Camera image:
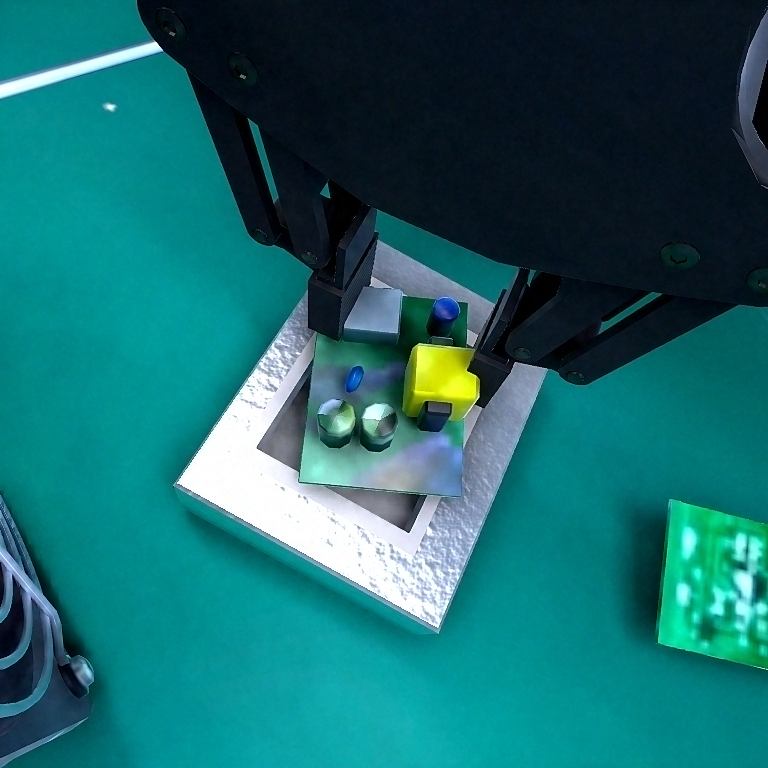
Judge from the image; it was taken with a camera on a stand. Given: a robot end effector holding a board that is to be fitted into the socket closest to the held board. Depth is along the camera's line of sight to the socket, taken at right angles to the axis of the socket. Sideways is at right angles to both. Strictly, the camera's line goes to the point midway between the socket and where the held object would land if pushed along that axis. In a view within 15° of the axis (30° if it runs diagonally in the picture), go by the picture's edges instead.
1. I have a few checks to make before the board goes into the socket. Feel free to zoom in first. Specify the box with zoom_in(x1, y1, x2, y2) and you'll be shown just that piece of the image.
zoom_in(170, 110, 630, 570)
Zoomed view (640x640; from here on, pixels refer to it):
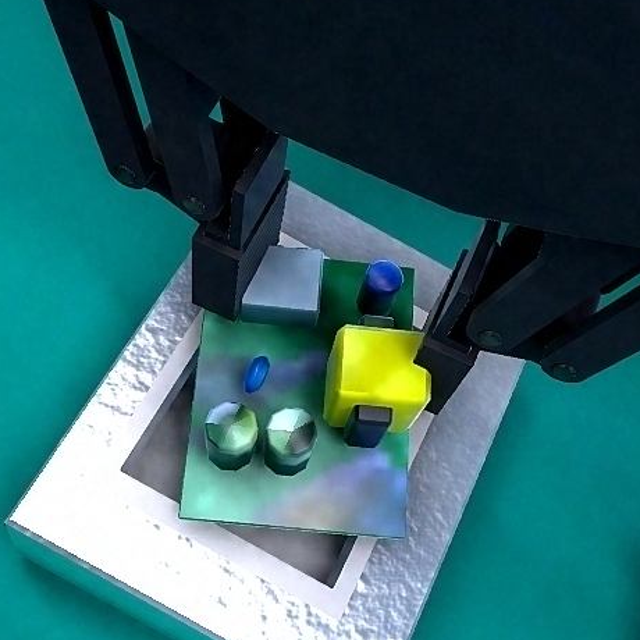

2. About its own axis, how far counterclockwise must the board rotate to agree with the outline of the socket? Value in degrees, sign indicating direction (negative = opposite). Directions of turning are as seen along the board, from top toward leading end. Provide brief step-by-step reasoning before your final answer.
Across its leading end, its midline runs from (196, 377) to (409, 398)
Matched to the socket, that would run from (209, 339) to (399, 436)
So it's rolled about 23° counterclockwise
Final answer: -23

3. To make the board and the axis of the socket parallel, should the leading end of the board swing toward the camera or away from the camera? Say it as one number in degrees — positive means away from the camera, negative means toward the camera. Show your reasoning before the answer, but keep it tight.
If it were straight, the board would be seen about 26° from end-on
It's seen about 20° from end-on
Its top leans 26 - 20 = 6° toward the camera, so its leading end points away from the camera
Final answer: -6

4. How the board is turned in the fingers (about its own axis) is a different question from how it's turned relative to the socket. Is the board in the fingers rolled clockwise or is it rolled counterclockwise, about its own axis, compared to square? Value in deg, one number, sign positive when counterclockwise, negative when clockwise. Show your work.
Across its leading end, its midline runs from (196, 377) to (409, 398)
Square in the fingers, that would run from (207, 343) to (401, 432)
So it's rolled about 20° counterclockwise
Final answer: 20

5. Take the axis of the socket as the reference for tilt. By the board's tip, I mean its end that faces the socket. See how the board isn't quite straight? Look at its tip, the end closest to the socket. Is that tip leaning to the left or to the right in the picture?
Right

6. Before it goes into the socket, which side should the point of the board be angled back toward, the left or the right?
It should be angled back toward the left.
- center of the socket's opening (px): (296, 402)
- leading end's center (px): (303, 387)
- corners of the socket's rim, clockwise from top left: (264, 242), (448, 344), (333, 589), (119, 470)
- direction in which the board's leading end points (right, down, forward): [-0.08, 0.33, 0.94]
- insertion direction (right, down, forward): [-0.21, 0.38, 0.90]
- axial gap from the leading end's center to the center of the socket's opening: 6.8 mm
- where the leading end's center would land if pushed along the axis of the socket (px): (295, 402)
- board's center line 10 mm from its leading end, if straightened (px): (316, 363)
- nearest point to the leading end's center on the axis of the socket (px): (304, 388)
